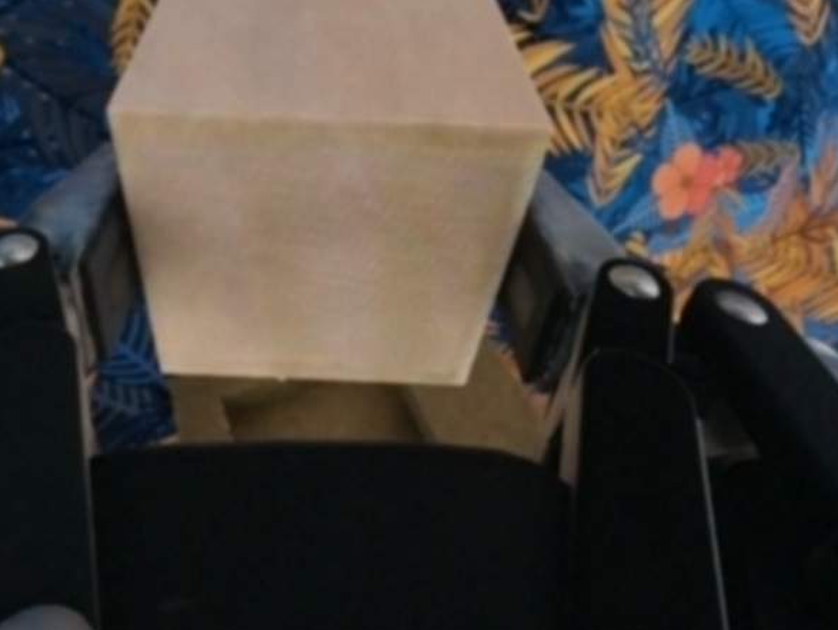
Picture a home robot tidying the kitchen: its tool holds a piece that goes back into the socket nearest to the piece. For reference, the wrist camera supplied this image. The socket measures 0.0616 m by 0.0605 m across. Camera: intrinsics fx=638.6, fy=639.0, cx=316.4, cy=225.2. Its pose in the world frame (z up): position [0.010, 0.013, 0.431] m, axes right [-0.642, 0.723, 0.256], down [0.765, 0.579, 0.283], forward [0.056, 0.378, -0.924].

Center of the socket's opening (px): [334, 446]
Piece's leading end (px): [316, 271]
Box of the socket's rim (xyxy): [219, 343, 469, 582]
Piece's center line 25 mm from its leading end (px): [321, 186]
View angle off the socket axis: 27°
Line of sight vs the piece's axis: 43°

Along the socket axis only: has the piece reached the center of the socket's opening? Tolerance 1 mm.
No
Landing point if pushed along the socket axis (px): [336, 444]
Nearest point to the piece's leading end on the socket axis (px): [314, 273]

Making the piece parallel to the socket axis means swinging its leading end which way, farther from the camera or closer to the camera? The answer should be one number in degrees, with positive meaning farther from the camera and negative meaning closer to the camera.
+1

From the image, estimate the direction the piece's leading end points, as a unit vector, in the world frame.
[0.63, 0.65, -0.43]

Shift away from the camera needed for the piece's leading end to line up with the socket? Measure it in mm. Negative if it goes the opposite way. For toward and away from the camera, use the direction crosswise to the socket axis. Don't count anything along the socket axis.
-0.6

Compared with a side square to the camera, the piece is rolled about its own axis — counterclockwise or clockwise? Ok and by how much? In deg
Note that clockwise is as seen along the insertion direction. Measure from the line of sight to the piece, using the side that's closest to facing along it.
1° counterclockwise

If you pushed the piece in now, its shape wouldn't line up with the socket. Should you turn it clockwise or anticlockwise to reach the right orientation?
Turn it anticlockwise.

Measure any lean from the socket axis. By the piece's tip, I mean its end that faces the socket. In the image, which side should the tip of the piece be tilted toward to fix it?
Right

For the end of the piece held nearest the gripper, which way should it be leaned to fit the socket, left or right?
left

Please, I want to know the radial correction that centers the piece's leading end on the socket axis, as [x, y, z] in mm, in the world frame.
[0.6, -0.2, 0.4]

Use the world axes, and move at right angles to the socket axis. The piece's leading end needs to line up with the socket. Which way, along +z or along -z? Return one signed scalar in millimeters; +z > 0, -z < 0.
+0.4
